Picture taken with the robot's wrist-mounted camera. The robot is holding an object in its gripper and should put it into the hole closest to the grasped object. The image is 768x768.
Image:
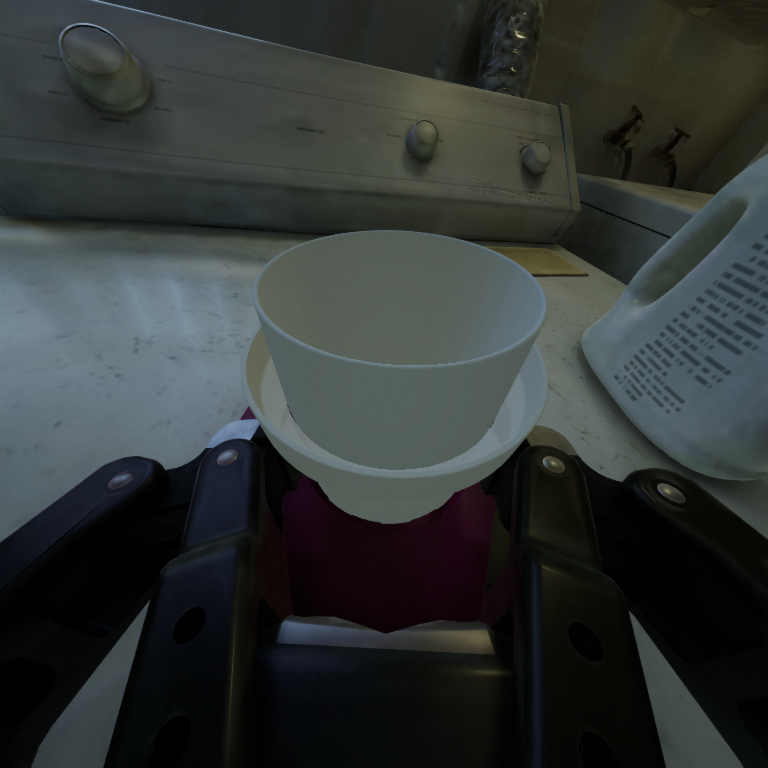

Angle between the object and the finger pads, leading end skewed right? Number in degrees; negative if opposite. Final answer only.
-2

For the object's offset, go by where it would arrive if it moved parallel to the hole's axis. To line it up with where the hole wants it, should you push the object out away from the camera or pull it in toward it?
Push out

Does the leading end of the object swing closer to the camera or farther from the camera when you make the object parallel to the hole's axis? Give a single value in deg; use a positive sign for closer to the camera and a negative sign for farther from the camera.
1

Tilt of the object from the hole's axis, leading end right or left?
right

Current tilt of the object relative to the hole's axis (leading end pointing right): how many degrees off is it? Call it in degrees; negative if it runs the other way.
5

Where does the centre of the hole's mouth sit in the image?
[388, 439]

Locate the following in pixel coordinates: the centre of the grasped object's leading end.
[387, 442]

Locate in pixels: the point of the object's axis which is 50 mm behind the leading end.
[395, 333]

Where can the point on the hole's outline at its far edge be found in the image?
[402, 383]

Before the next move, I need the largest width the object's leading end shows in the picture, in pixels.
155 px

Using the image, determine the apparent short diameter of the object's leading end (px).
136 px

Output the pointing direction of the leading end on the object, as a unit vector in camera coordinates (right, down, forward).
[-0.03, 0.70, 0.72]

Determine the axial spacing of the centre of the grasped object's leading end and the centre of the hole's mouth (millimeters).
4.7 mm

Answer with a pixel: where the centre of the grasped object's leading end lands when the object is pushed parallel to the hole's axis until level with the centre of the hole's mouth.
[385, 449]

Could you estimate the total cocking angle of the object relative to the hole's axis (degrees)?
5°
